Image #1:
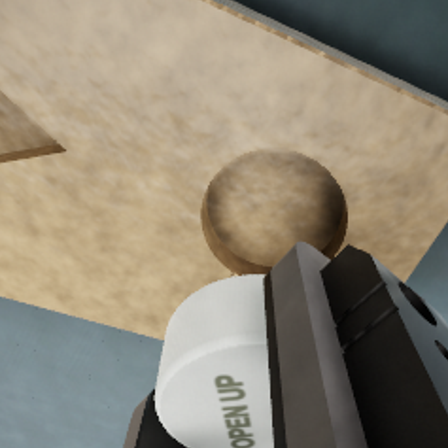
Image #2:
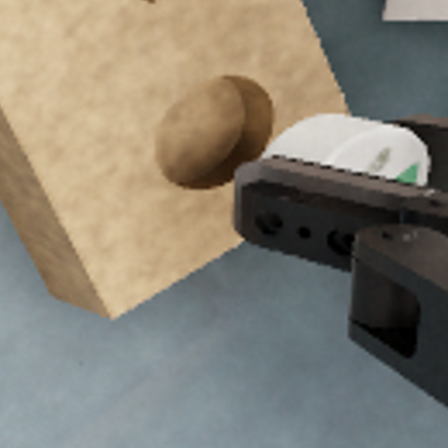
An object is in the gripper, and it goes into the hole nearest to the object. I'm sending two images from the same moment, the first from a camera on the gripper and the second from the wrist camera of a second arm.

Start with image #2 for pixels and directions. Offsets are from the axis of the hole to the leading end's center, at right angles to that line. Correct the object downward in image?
No
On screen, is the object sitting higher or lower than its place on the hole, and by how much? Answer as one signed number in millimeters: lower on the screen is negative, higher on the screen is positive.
-5.8 mm
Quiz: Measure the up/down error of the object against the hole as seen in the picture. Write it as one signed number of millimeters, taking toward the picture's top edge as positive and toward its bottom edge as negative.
-5.8 mm
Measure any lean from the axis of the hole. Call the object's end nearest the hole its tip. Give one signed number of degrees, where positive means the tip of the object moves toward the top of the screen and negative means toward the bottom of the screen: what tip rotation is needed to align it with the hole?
-3
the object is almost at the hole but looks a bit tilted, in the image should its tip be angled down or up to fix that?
its tip should be angled down.
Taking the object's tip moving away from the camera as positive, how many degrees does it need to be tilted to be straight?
4°
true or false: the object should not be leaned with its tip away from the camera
false
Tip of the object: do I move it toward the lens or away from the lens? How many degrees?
Away from the lens, 4°
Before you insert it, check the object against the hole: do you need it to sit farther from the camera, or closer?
Farther
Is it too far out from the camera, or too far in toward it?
Too far in toward the camera, 5.2 mm.
